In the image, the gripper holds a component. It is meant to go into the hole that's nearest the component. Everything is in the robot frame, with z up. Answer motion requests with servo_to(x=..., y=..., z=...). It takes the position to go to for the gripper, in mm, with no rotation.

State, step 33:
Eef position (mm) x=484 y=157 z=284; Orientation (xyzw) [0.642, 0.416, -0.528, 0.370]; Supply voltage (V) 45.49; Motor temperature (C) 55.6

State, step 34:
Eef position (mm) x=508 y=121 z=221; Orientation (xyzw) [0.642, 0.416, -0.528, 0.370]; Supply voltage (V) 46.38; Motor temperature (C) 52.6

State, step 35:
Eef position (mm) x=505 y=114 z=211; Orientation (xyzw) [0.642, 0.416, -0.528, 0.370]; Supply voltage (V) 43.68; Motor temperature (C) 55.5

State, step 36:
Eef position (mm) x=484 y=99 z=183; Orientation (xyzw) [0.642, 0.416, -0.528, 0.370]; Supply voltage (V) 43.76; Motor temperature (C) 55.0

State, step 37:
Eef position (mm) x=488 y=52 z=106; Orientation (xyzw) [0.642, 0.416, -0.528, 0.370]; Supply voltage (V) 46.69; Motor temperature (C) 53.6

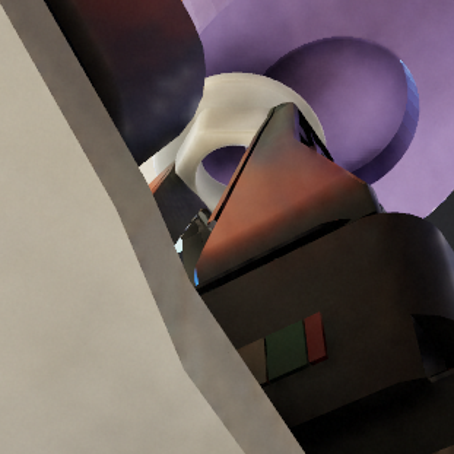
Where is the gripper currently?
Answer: x=488 y=52 z=106
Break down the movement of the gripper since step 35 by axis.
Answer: x=-17 y=-62 z=-105
